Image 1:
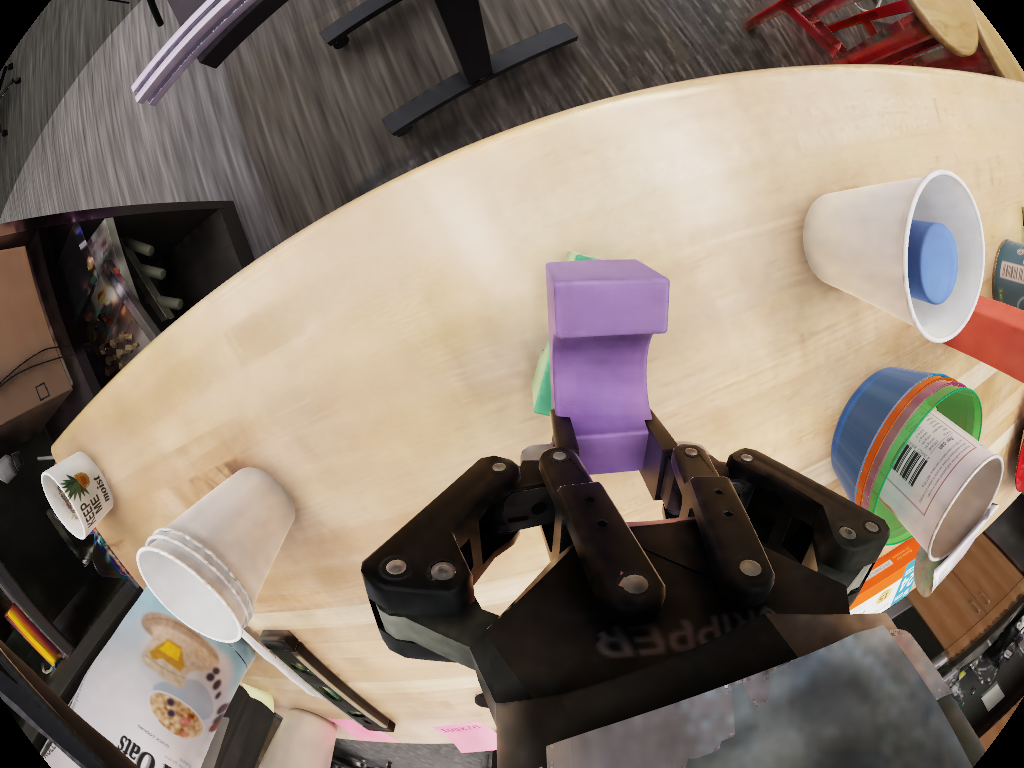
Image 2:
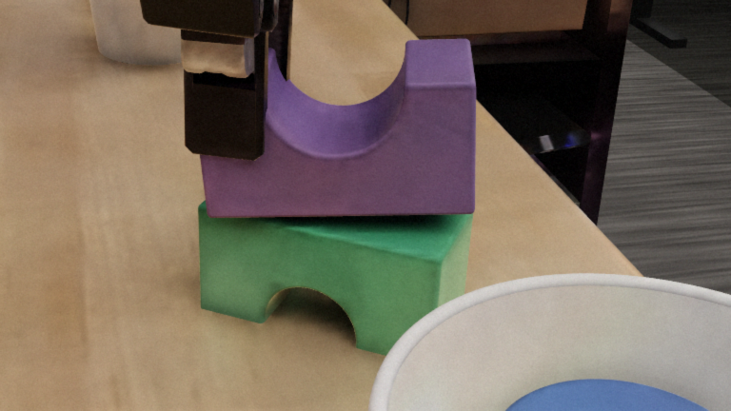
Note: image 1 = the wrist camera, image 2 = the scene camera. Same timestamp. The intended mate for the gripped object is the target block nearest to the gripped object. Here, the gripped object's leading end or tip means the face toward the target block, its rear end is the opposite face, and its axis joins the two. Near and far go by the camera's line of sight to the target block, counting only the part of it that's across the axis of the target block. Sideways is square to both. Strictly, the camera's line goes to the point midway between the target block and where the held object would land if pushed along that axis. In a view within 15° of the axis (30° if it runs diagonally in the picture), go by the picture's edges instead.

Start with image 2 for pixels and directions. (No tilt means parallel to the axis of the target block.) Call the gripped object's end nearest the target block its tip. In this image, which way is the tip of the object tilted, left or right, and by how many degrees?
Right, 5 degrees
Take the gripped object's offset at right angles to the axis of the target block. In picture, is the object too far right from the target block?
Yes
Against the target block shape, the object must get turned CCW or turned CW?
CW
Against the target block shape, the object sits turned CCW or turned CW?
CCW
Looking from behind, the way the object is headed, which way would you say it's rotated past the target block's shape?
Counterclockwise.
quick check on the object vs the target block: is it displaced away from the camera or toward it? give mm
away from the camera, 1 mm
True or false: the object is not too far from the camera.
False
